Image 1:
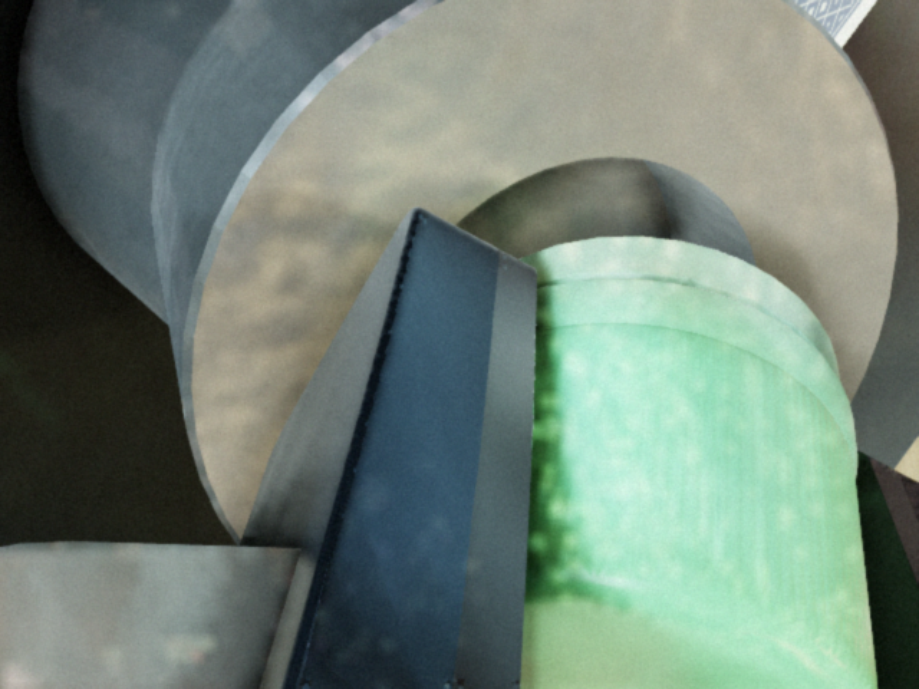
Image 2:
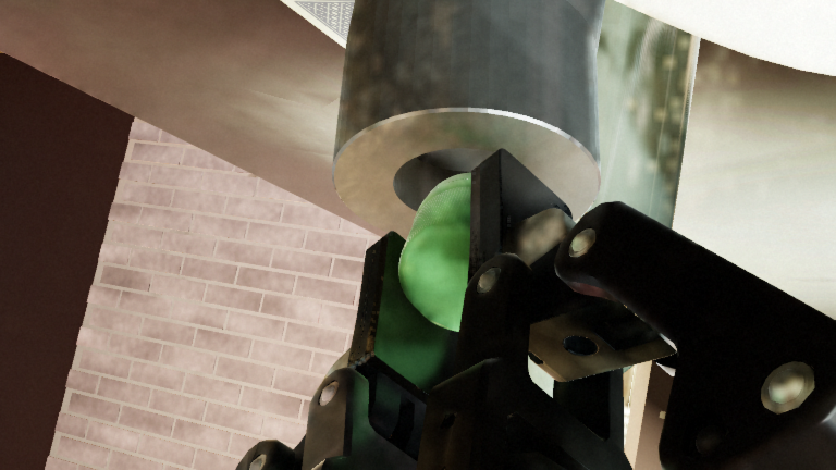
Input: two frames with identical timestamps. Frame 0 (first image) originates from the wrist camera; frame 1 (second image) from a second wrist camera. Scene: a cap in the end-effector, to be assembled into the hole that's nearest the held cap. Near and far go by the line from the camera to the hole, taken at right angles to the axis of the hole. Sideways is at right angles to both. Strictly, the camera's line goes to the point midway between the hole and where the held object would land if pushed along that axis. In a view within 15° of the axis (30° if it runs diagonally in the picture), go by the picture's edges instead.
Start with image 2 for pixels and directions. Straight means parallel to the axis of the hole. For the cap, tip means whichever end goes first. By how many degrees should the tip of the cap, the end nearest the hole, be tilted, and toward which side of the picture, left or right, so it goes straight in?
8° to the left

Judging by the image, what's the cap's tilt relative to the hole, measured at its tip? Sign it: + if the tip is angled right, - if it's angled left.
8°

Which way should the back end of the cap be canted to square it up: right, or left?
It should be canted right.

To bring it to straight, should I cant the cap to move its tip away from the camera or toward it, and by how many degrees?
Tip toward the camera, 34°

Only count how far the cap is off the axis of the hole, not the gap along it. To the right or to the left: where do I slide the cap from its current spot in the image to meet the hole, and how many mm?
To the left, 3 mm

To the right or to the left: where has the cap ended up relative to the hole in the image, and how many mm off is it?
To the right, 3 mm
